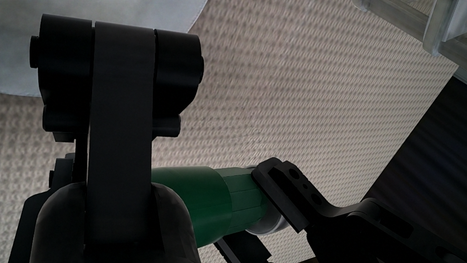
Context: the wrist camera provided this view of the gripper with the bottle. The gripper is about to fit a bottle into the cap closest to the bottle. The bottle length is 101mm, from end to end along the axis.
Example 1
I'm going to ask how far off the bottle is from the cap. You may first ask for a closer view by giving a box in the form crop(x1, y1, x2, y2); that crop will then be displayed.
crop(130, 113, 280, 263)
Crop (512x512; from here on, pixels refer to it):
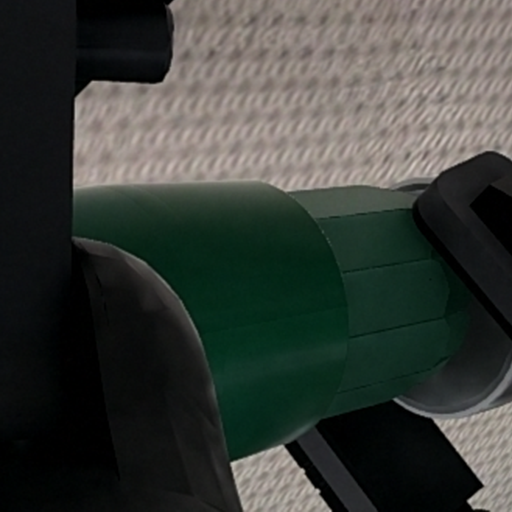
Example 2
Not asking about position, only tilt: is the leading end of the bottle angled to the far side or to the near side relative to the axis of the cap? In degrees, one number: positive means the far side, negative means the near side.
+0.2
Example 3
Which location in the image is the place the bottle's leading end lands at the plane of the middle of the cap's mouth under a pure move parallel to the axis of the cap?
[424, 280]
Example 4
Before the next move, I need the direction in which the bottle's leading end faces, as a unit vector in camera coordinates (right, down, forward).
[0.67, 0.00, 0.74]
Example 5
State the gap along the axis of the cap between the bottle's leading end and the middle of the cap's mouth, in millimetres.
7
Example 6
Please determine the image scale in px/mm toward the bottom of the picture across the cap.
6.3
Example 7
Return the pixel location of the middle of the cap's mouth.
[428, 298]
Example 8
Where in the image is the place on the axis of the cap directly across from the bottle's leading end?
[401, 303]
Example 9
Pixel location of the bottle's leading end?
[398, 285]
